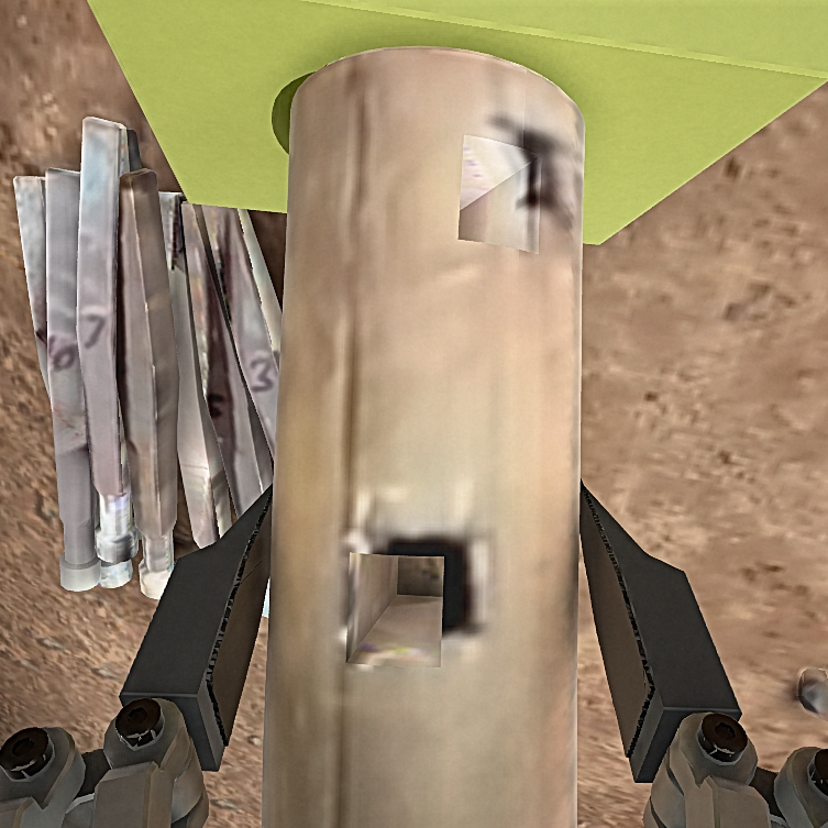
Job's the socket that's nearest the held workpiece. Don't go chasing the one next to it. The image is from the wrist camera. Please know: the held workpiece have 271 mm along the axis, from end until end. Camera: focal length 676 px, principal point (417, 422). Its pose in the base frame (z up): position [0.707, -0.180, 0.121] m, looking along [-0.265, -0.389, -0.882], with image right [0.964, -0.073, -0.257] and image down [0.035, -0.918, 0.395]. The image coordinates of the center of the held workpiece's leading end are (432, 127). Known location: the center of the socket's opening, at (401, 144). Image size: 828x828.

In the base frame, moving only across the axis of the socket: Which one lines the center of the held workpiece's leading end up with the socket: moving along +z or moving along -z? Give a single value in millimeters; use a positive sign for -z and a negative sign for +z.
11

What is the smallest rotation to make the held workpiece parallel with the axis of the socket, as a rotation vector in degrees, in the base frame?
[0, 0, -1]

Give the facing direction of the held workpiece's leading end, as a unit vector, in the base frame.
[-0.02, 0.90, -0.44]

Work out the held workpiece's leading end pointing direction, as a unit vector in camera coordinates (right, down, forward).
[0.03, -1.00, 0.05]

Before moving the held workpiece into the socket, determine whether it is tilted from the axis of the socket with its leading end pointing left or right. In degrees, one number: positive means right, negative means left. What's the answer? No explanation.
-1

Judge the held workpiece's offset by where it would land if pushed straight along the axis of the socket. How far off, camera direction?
15 mm too close to the camera.

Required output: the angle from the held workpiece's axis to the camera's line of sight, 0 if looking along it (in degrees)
64°

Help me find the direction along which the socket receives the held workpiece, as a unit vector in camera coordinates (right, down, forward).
[0.05, -1.00, 0.05]

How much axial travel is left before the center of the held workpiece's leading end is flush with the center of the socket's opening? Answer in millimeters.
3 mm

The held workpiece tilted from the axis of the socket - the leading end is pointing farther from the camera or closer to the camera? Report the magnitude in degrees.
0°

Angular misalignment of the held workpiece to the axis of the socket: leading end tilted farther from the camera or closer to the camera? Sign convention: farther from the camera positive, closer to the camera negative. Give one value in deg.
0

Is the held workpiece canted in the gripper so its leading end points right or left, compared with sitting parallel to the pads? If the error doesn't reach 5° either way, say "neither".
neither

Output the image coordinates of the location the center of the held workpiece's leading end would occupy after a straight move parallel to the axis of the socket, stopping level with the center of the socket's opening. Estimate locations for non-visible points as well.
(432, 115)

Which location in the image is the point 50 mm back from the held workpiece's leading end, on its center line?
(424, 354)

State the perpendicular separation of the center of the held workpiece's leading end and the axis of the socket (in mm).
16 mm
